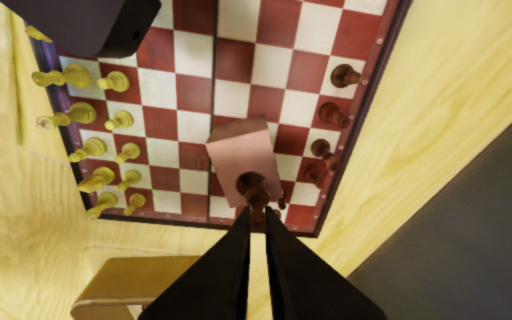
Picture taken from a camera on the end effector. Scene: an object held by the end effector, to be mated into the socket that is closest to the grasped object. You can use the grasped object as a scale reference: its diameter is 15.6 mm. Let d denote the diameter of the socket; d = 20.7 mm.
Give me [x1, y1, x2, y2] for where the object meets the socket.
[210, 160, 310, 260]
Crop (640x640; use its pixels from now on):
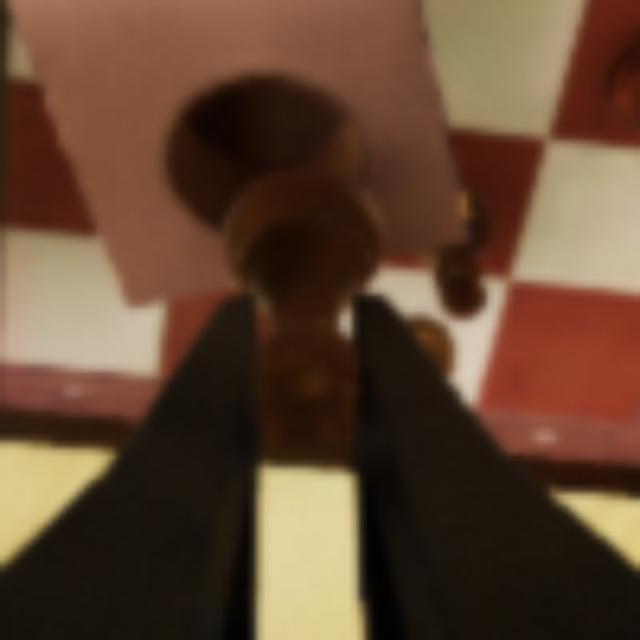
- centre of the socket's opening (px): (263, 161)
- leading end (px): (303, 230)
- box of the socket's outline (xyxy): [165, 76, 361, 240]
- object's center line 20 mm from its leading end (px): (306, 370)
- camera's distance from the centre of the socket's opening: 13.2 cm
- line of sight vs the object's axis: 36 deg
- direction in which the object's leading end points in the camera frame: [-0.01, -0.43, 0.90]
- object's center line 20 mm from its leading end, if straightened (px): (307, 373)
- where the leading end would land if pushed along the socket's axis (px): (301, 182)

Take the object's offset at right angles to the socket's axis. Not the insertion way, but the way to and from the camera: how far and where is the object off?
2.7 mm too far from the camera

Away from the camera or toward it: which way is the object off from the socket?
away

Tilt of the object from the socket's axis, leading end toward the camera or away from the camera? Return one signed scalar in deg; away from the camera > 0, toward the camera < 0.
1
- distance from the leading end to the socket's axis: 4.8 mm
